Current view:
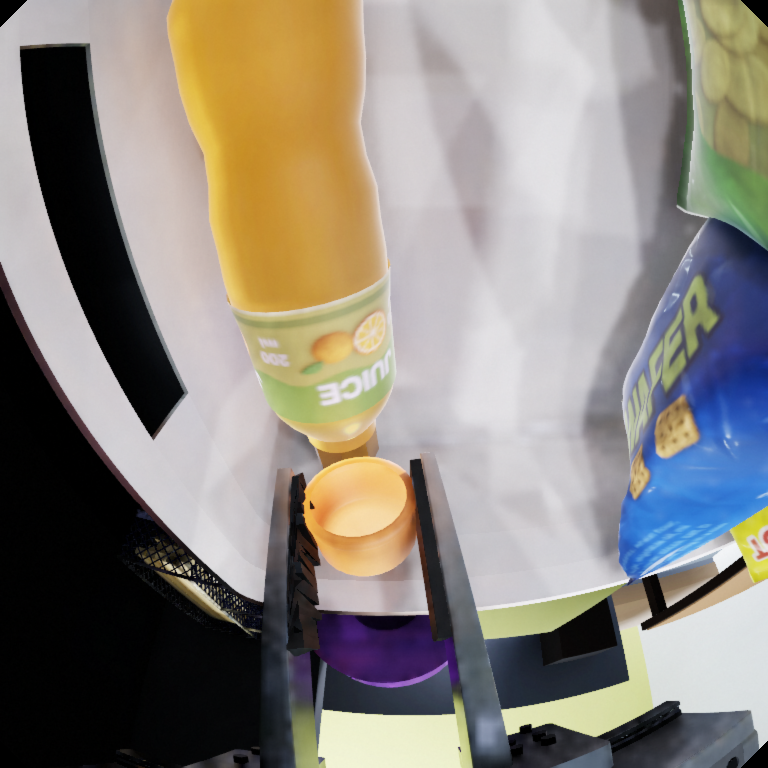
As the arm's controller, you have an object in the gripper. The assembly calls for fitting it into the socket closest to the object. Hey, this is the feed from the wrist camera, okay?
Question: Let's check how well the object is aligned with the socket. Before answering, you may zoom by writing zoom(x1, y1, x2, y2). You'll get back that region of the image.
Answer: zoom(260, 430, 510, 680)
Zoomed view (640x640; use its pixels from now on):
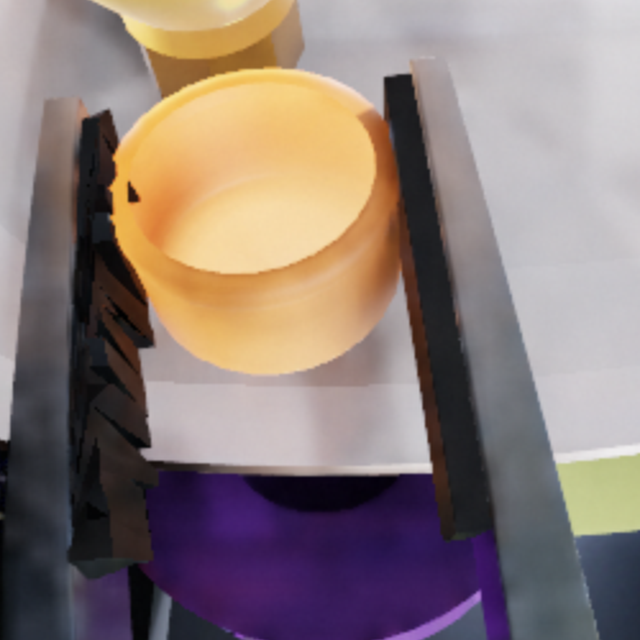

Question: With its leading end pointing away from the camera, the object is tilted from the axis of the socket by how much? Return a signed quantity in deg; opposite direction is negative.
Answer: -7

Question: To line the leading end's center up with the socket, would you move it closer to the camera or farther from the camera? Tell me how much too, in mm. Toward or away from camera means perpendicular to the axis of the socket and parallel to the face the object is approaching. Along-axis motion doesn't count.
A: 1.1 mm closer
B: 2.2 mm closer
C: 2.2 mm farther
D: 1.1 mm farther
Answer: B
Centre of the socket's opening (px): (320,423)
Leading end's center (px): (275,271)
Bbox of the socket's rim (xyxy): [225, 338, 418, 513]
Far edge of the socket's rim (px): (298,341)
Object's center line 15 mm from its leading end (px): (255,194)
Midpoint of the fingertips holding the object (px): (253,131)
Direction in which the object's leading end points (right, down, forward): [0.11, 0.84, 0.53]
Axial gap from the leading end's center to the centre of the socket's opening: 53.4 mm
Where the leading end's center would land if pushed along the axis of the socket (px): (313,412)
